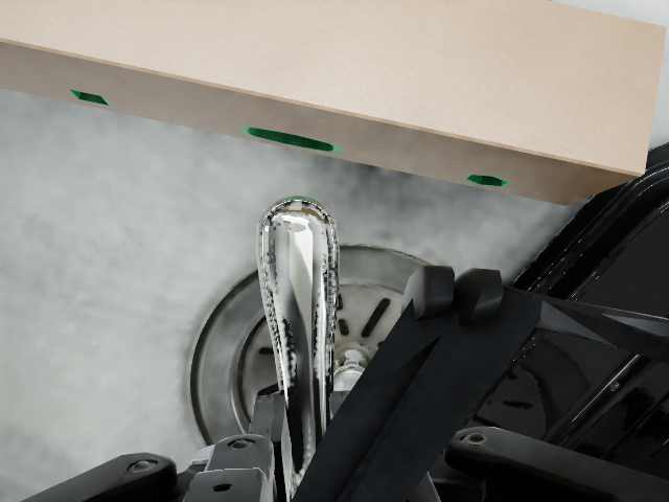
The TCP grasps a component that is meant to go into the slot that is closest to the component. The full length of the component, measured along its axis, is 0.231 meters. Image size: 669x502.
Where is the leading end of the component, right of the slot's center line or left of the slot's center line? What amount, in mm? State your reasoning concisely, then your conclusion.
Leading end at (294, 195), slot at (290, 139)
Gap along the axis ≈ 13.0 mm
Pushed straight in, it lands at (305, 145)
Its miss has a component of 15.5 px right
Scale that way ≈ 4.01 px/mm
Offset = 15.5 / 4.01 = 3.9 mm
Answer: Right, 3.9 mm
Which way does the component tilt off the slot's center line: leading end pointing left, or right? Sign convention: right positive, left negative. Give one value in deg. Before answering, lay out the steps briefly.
Leading end at (294, 195)
50 mm back along its center line: (306, 391)
If it were straight, that would be at (254, 394)
The difference has a component of 51.8 px right
At about 4.01 px/mm, that's 51.8 / 4.01 = 12.9 mm
Its tail end leans asin(12.9 / 50) = 15° that way, so its leading end points left
Answer: -15
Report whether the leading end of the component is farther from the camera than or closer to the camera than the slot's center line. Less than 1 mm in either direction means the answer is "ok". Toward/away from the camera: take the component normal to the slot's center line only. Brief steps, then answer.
Leading end at (294, 195), slot at (290, 139)
Gap along the axis ≈ 13.0 mm
Pushed straight in, it lands at (305, 145)
Its miss has a component of 2.3 px farther from the camera
Scale that way ≈ 0.98 px/mm
Offset = 2.3 / 0.98 = 2.3 mm
Answer: Farther
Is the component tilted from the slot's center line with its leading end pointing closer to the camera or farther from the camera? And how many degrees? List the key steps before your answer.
If it were straight, the component would be seen about 80° from end-on
It's seen about 90° from end-on
Its tail end leans 90 - 80 = 10° farther from the camera, so its leading end points closer to the camera
Answer: Closer, 10 degrees
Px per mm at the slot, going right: 4.0
